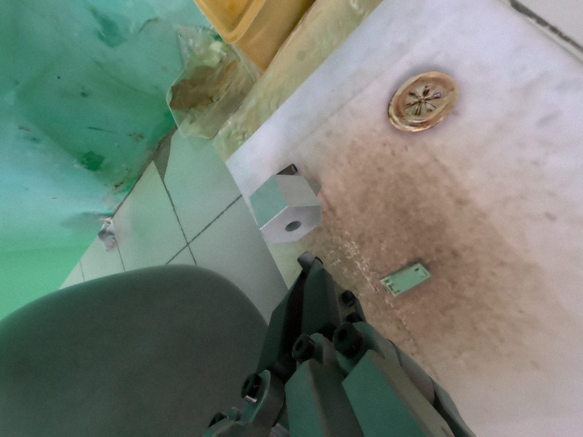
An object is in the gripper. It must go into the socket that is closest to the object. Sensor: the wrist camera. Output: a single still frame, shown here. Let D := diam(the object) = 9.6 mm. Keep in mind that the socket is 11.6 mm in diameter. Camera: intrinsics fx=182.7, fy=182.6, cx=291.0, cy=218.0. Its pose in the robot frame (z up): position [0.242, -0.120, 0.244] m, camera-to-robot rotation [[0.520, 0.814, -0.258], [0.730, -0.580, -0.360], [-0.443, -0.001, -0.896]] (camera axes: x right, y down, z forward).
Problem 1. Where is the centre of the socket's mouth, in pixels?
(293, 226)
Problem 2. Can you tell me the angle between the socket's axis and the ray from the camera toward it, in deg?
61 degrees
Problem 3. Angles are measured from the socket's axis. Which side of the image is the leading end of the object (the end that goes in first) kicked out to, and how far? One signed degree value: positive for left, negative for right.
11°
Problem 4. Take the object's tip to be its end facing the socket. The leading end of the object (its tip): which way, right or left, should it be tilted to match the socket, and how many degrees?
Right, 11°
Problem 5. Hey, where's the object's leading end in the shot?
(303, 255)
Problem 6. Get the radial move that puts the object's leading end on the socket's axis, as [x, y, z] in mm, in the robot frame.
[0.1, 1.9, -0.2]
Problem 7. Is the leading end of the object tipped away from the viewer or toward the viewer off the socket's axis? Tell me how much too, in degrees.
toward, 4 degrees
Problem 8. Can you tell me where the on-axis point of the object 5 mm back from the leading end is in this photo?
(308, 262)
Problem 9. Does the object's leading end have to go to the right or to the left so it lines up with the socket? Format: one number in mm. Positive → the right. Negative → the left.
+2
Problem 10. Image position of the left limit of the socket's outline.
(285, 230)
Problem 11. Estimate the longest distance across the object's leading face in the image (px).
16 px
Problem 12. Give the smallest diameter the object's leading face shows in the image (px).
4 px
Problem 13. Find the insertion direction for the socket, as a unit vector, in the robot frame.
[-0.95, 0.00, -0.31]
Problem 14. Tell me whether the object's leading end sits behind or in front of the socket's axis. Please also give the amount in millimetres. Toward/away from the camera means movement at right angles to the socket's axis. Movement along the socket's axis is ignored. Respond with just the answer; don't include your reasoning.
behind, 1 mm
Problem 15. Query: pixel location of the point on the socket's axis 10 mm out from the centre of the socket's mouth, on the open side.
(299, 239)
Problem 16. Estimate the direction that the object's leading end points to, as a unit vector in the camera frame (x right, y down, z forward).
[-0.54, -0.71, 0.45]
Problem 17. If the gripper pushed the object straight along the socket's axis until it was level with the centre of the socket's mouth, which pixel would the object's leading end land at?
(291, 228)
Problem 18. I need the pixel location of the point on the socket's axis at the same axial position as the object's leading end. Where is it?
(305, 254)
